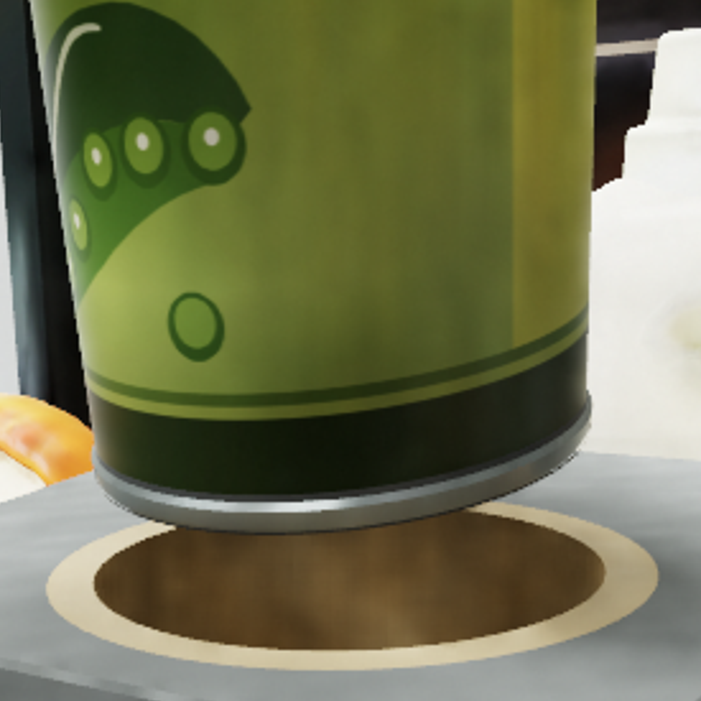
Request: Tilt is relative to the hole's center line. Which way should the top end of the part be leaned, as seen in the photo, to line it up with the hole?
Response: Right
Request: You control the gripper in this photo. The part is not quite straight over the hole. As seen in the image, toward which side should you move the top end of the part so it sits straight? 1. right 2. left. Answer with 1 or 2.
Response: 1
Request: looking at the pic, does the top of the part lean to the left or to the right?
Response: left
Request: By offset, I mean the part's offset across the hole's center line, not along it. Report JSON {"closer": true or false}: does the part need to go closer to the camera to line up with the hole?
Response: {"closer": true}
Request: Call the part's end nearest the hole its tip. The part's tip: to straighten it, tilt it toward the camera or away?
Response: Toward, by 6°.
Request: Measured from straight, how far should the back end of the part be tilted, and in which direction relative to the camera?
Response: 6°, away from the camera
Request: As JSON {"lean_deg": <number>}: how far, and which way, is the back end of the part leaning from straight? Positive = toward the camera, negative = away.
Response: {"lean_deg": 6}
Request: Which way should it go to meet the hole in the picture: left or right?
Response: Right
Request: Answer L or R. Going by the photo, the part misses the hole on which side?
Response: L
